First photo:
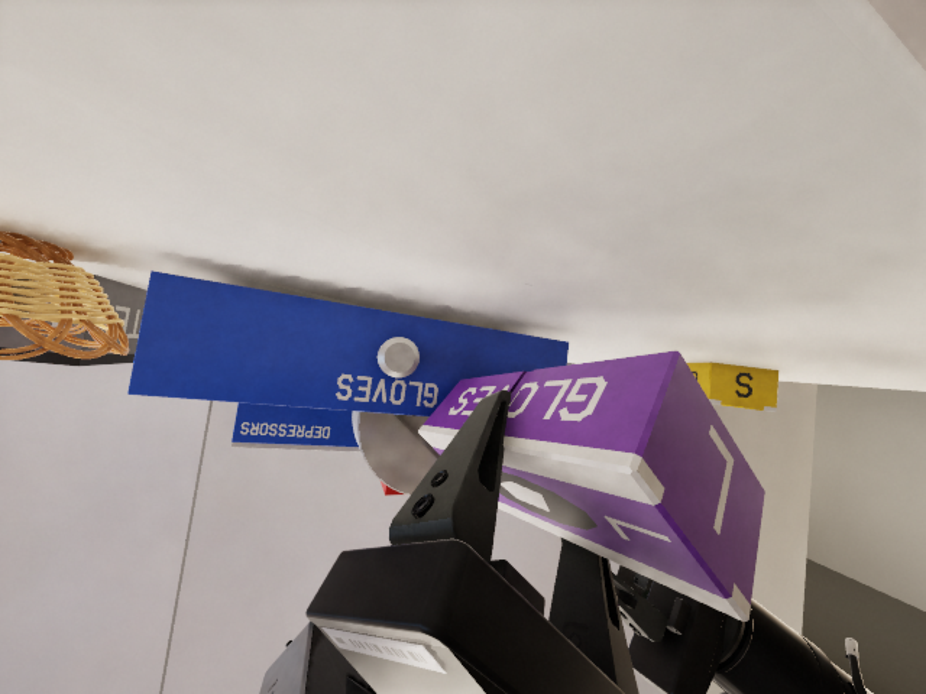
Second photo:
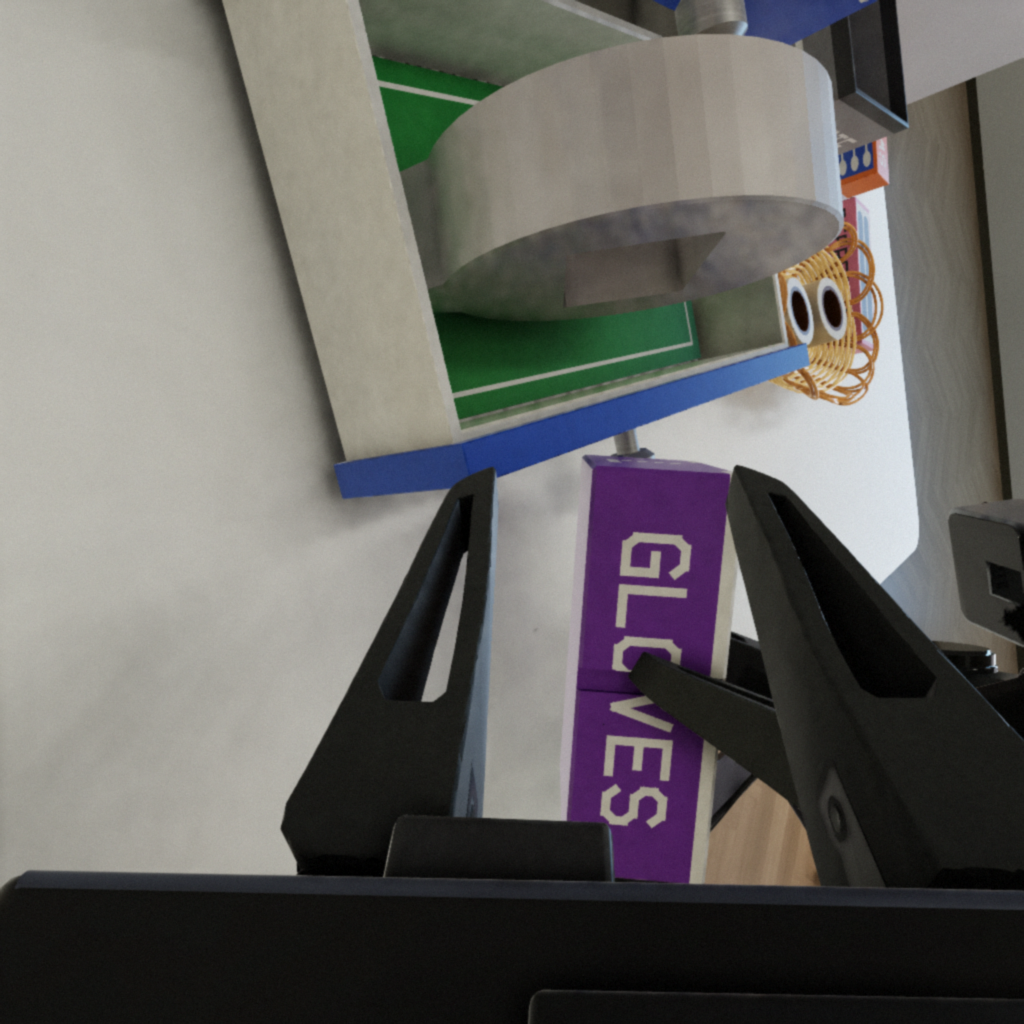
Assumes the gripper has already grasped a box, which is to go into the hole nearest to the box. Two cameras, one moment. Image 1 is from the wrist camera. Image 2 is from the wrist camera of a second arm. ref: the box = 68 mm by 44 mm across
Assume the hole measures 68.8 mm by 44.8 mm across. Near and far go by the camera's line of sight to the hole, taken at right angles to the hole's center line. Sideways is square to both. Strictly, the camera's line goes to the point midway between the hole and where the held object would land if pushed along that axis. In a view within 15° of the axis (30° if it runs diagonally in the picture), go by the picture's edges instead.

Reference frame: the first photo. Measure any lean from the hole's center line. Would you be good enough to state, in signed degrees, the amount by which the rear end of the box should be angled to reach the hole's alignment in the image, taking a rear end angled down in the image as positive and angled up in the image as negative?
+11°
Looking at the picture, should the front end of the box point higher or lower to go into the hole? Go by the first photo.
higher
